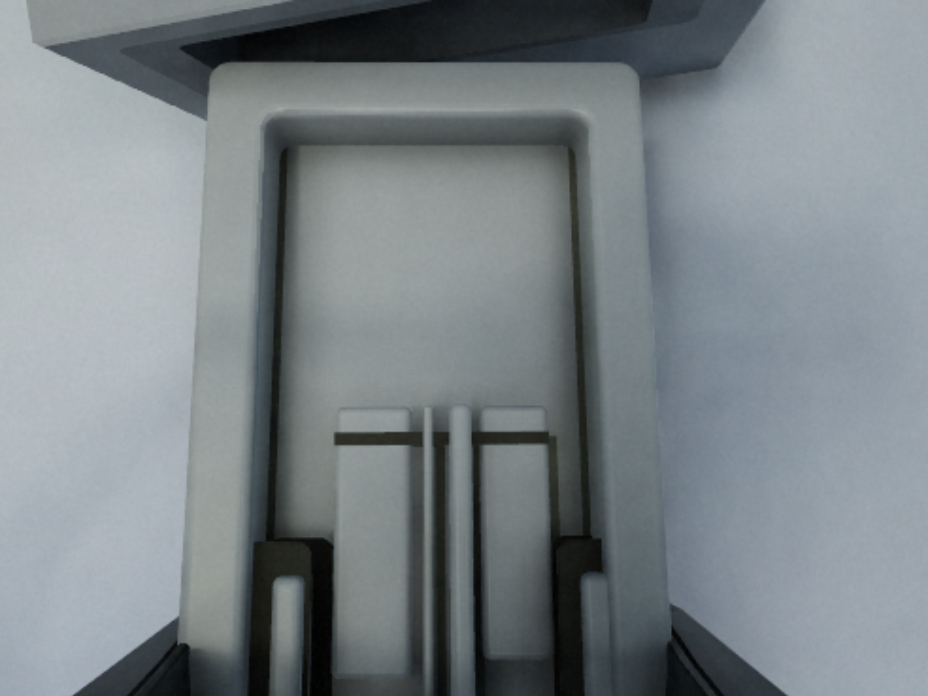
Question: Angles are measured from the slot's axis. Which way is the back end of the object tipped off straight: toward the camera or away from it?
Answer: The back end is tipped toward the camera.
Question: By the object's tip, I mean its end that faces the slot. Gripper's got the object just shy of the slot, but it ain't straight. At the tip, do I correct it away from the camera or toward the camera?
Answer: Toward
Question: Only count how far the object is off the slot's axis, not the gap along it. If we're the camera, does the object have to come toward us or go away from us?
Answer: toward us
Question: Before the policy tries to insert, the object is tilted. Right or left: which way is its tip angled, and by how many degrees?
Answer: Right, 5 degrees
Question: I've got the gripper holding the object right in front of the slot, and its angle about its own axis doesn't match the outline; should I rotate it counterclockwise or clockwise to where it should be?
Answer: Rotate it 11° counterclockwise.
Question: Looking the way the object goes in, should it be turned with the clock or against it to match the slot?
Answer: Against it
